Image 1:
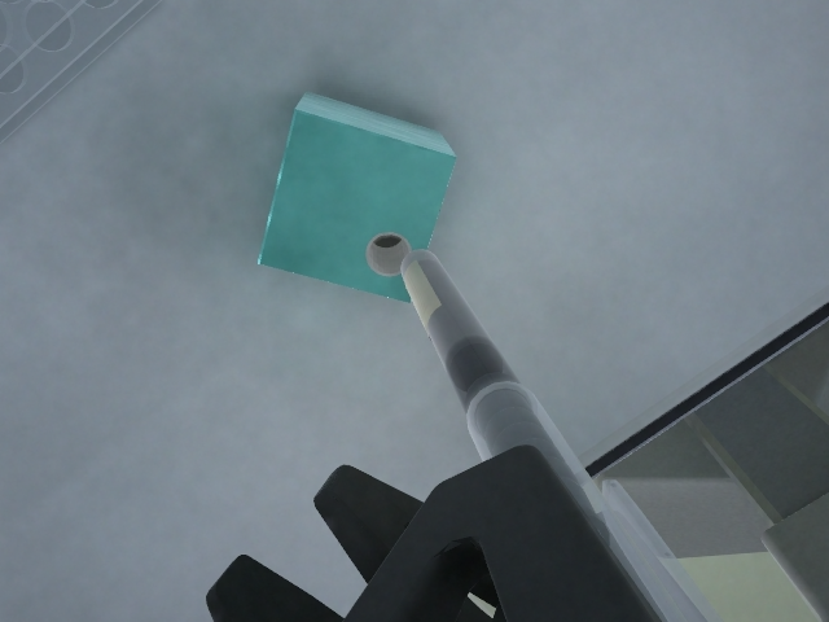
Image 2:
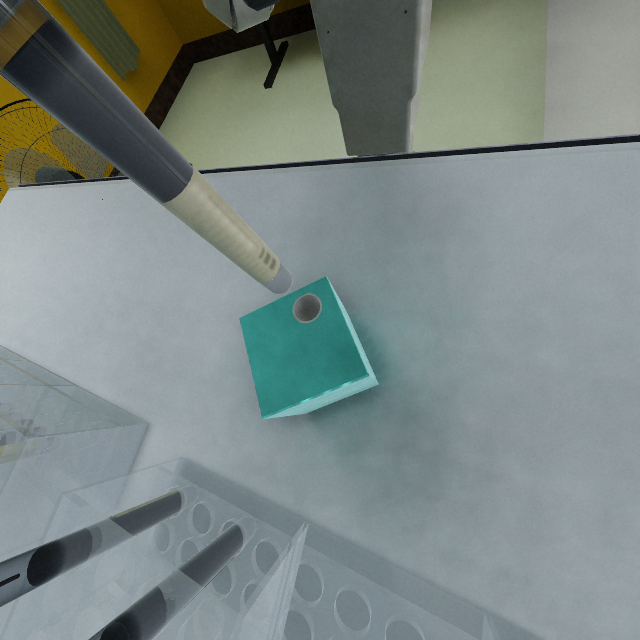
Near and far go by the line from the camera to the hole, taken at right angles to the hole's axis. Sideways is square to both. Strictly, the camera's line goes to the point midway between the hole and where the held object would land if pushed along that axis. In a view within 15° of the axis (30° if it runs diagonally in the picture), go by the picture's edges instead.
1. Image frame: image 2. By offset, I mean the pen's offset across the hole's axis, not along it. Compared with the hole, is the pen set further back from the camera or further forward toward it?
Further back

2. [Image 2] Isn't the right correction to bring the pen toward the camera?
Yes

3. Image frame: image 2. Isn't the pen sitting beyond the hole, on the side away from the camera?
Yes

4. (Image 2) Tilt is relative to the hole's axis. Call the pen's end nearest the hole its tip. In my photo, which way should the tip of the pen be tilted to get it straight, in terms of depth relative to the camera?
Away from the camera

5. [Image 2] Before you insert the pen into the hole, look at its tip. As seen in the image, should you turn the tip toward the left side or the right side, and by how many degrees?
The left side, 1.9 degrees
